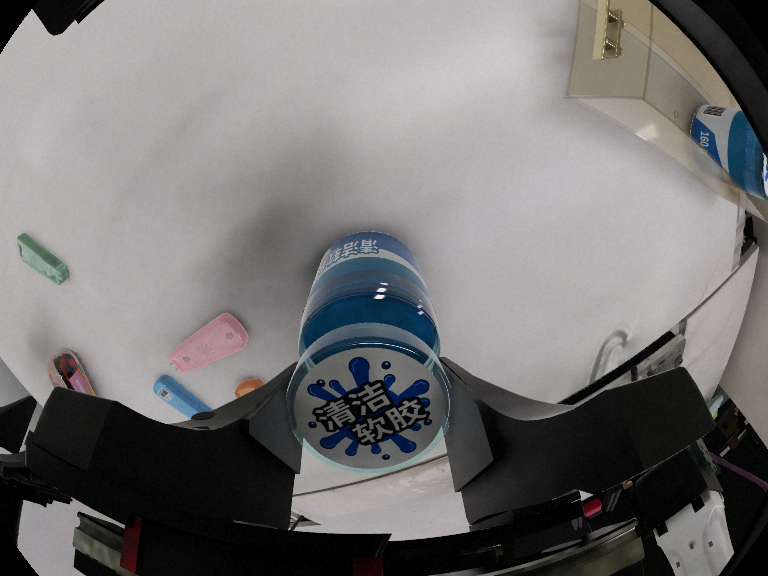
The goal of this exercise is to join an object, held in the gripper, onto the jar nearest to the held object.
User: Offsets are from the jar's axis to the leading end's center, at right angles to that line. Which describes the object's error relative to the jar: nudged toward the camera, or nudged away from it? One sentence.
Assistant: It's nudged away from the camera.
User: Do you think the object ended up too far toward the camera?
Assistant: No
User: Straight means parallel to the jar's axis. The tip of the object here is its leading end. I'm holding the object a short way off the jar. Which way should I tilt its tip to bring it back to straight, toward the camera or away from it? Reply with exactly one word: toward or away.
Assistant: toward
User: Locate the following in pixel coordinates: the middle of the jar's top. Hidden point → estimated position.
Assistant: (369, 356)
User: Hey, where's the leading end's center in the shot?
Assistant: (369, 395)
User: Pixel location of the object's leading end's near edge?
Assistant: (368, 322)
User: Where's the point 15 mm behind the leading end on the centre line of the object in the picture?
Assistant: (369, 415)
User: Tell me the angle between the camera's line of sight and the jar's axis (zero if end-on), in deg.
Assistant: 42°
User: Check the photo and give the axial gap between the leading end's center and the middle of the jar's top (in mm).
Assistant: 13.9 mm
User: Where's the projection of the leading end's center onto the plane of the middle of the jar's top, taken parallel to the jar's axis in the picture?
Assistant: (368, 372)
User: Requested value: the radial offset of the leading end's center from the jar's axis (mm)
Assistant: 9.8 mm
